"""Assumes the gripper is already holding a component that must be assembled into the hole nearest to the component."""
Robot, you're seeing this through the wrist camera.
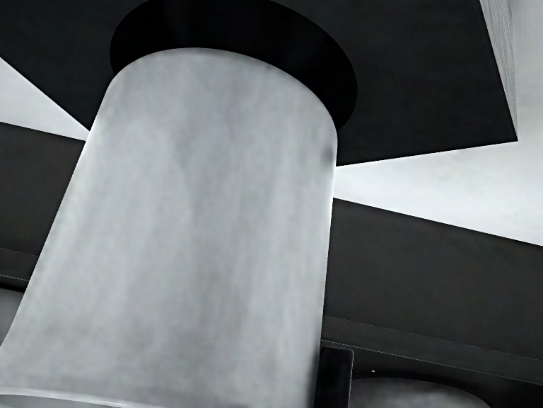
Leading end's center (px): (224, 118)
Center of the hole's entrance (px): (233, 86)
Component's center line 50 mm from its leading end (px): (184, 289)
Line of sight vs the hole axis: 52°
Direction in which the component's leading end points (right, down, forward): [0.16, -0.88, 0.45]

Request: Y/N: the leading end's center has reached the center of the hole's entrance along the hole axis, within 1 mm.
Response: No
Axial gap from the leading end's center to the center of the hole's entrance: 9.1 mm
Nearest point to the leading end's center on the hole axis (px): (227, 112)

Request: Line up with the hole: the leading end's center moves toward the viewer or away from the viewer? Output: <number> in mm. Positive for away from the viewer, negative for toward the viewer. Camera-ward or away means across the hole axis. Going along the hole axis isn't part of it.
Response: -3.0

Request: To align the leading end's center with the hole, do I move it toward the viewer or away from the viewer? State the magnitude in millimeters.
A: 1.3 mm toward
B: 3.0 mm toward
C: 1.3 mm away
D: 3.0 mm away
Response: B

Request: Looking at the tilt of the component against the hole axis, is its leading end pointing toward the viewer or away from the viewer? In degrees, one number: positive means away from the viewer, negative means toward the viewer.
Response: -1

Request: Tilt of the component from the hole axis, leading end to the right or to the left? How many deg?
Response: 0°
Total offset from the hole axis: 3.1 mm
